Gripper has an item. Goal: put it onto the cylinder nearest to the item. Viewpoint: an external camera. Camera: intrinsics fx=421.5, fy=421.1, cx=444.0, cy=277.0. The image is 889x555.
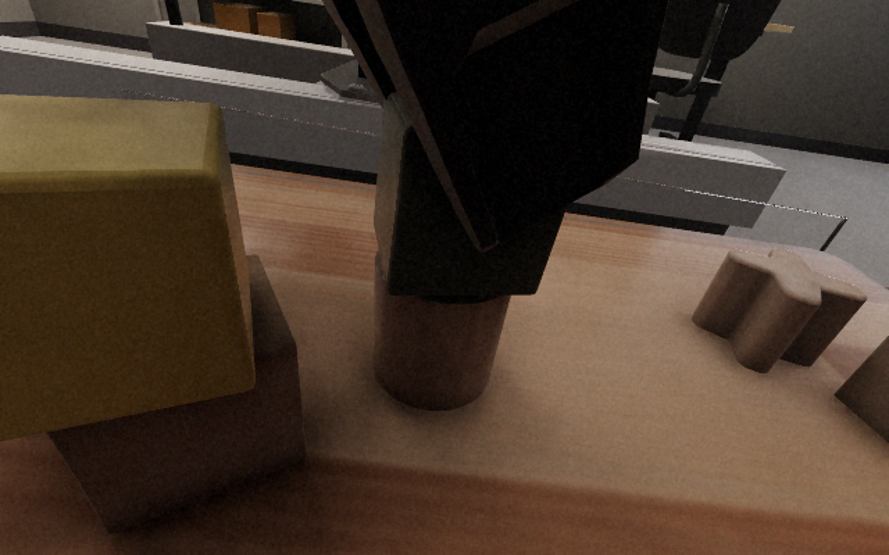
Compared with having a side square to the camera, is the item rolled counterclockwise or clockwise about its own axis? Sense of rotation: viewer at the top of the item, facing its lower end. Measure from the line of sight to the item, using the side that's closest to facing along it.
counterclockwise
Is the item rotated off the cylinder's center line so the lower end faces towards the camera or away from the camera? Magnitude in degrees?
away, 1°
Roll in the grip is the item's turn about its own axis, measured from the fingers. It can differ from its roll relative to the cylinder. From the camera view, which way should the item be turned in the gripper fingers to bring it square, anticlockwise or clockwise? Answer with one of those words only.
anticlockwise
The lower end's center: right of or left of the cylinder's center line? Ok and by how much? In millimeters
right, 0.4 mm
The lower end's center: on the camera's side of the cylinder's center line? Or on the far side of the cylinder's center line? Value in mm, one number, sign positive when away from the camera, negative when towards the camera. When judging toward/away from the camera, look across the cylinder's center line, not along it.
0.1
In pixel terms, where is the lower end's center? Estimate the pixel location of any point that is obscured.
(448, 256)
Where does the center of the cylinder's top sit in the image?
(446, 261)
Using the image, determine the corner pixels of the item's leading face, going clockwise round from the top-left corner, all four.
(372, 222), (494, 227), (538, 296), (384, 297)
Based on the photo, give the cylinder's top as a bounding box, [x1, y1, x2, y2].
[375, 228, 515, 304]
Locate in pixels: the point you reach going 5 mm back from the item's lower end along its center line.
(453, 234)
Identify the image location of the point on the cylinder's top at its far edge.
(451, 230)
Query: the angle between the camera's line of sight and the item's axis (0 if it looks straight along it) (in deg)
59°
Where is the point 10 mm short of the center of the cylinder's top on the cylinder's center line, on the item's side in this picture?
(452, 216)
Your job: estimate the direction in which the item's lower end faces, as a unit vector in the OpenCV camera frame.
[-0.15, 0.82, 0.55]
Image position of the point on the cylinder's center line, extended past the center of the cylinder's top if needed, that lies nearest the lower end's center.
(446, 256)
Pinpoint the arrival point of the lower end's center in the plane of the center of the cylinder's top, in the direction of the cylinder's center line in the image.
(448, 261)
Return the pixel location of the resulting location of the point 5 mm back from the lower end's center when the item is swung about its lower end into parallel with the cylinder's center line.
(452, 234)
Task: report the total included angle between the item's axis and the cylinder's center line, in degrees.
2°
